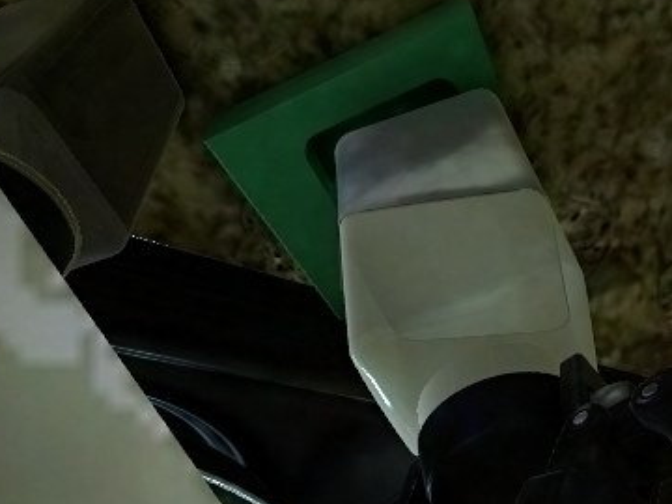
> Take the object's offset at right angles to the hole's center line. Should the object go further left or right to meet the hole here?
left
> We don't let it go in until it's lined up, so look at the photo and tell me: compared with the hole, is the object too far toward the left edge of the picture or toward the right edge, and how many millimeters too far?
Toward the right edge, 12 mm
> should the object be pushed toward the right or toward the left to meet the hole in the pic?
toward the left
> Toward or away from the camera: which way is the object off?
Toward the camera
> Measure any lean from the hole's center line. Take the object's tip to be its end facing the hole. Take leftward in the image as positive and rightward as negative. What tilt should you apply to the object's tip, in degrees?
-2°
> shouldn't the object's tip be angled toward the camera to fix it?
no
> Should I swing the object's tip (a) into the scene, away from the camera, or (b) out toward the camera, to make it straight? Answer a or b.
a
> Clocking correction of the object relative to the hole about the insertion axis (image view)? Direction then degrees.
CCW 7 deg
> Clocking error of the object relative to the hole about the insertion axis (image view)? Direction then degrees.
CW 7 deg
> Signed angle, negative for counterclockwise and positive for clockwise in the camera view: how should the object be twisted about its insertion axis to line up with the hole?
-7°
